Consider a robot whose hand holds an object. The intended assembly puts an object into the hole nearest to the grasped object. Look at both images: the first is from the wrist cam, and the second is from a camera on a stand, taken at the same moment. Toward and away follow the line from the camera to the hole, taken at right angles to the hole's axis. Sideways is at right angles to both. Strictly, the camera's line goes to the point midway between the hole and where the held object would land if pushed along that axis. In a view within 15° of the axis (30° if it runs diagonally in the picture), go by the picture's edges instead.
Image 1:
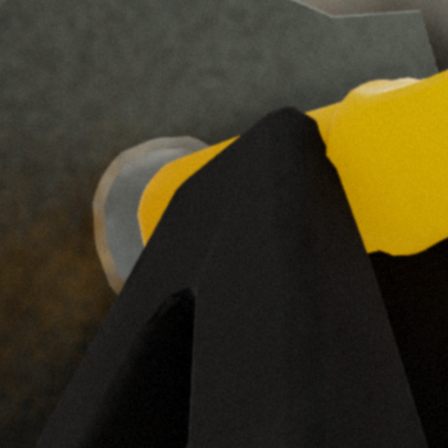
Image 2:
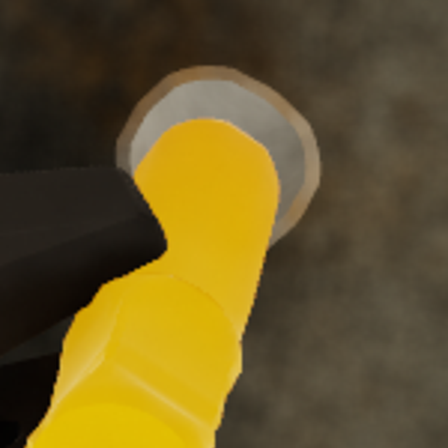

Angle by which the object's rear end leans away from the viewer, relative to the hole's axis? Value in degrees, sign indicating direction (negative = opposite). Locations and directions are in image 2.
1
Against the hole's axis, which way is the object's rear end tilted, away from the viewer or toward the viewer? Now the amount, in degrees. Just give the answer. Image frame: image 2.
away, 1 deg
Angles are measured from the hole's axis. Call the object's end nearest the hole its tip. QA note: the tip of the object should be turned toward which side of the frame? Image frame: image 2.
Right
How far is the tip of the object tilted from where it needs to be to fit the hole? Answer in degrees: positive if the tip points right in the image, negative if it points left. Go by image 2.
-4°
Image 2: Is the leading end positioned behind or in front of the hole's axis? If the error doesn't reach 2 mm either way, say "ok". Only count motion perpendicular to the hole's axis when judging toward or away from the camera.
ok
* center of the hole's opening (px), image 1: (173, 223)
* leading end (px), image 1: (182, 222)
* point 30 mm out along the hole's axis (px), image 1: (350, 169)
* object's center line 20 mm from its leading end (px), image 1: (309, 188)
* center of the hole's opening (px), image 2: (217, 162)
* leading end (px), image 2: (211, 173)
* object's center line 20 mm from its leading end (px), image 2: (176, 285)
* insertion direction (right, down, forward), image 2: [0.10, -0.36, 0.93]
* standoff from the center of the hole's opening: 1.8 mm
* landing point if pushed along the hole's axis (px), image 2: (216, 164)
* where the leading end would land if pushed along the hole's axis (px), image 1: (173, 225)
